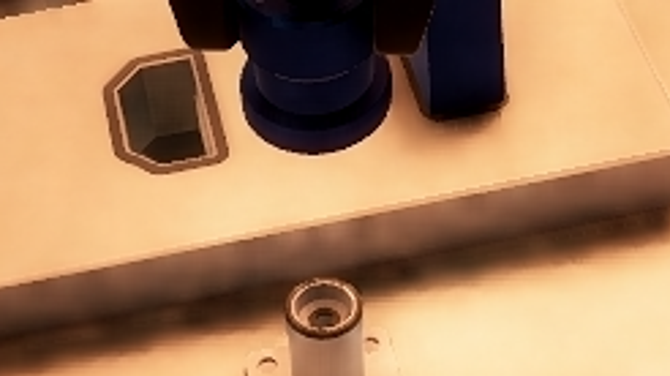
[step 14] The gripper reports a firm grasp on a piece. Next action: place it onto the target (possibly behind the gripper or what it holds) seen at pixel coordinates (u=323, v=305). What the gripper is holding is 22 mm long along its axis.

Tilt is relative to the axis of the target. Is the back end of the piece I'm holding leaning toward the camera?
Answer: Yes.

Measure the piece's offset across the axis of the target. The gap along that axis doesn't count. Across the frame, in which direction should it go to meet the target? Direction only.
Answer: left

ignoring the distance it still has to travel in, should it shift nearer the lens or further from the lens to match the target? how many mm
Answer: nearer the lens, 7.8 mm

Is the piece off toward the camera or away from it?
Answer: away

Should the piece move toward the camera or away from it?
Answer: toward
